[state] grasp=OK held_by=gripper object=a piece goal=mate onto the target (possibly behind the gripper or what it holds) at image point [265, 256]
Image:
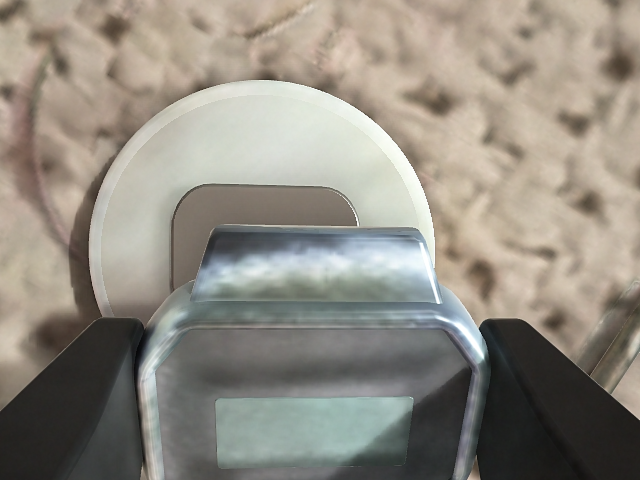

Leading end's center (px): (310, 383)
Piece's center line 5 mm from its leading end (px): (313, 413)
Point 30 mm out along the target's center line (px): (246, 300)
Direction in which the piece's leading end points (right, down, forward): [-0.06, -0.40, 0.91]
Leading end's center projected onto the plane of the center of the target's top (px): (308, 316)
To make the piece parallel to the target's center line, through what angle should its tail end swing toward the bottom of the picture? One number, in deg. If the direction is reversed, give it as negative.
-16.6
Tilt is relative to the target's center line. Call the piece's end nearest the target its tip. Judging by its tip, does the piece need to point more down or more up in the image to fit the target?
down
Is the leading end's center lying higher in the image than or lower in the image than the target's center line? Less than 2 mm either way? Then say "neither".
Lower
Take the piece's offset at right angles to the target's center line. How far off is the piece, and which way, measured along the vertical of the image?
9.8 mm toward the bottom
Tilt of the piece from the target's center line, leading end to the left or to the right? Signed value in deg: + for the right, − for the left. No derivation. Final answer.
-2.2
